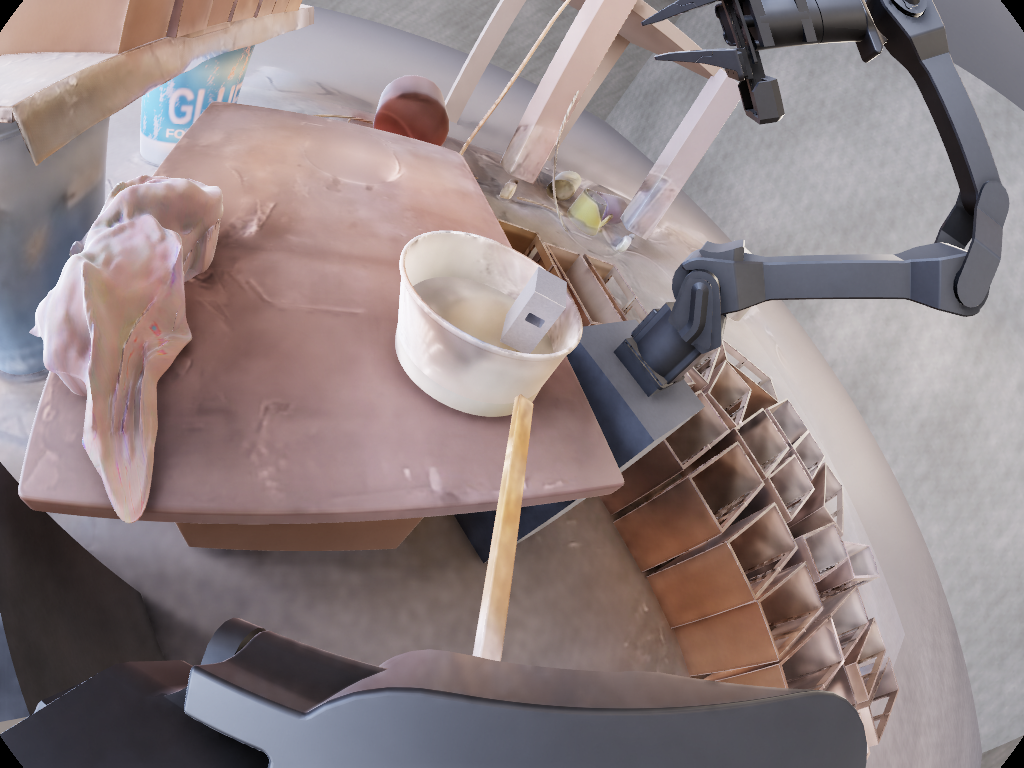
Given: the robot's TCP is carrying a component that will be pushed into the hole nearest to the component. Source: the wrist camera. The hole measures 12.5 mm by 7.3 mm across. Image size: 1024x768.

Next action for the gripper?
Twist the component 14 degrees counterclockwise, as seen from its back end. Then push it straight in.
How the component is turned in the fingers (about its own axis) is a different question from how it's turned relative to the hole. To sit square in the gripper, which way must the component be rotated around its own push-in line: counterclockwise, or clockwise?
It must be rotated counterclockwise, by 33 degrees.
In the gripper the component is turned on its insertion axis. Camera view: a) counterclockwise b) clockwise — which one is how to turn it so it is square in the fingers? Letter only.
a
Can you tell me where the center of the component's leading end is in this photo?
(524, 400)
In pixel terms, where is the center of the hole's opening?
(534, 320)
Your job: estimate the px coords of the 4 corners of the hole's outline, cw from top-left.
(529, 312), (545, 320), (540, 328), (524, 319)
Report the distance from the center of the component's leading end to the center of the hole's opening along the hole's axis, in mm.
74.9 mm
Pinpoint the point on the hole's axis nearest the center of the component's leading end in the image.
(523, 400)
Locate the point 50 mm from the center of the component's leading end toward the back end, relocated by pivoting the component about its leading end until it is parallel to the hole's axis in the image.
(513, 477)
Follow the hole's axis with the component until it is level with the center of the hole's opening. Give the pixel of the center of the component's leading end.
(535, 320)
